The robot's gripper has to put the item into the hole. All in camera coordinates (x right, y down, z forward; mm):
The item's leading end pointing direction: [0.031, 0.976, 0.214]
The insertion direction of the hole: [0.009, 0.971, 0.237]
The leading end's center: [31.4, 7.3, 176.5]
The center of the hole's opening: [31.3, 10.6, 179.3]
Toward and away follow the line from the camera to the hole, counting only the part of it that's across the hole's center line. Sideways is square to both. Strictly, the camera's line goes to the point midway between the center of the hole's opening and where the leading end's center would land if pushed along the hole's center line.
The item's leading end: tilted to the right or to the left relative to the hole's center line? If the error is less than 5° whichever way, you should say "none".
none
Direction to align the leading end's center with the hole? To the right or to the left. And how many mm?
0.5 mm left
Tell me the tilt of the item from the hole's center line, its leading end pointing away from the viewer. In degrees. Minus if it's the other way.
-1
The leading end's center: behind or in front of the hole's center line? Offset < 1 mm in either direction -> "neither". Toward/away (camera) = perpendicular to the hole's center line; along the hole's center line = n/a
In front
